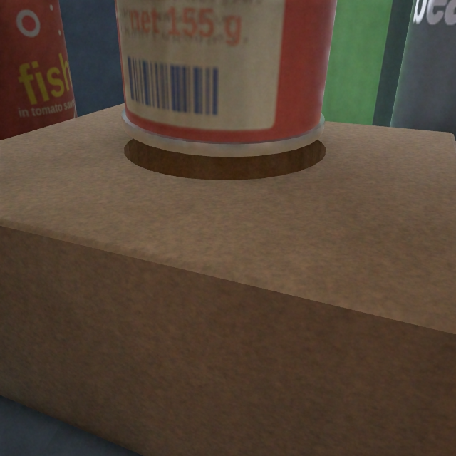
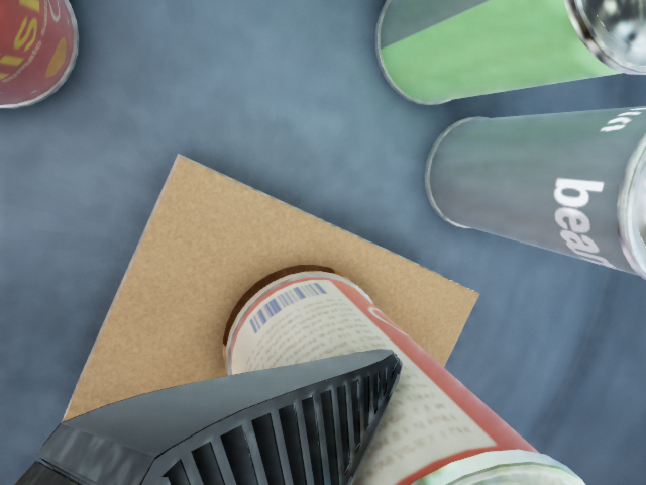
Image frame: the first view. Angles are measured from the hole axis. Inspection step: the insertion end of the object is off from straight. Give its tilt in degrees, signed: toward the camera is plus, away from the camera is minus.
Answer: -3.1°
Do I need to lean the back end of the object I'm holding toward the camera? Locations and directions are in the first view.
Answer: No.
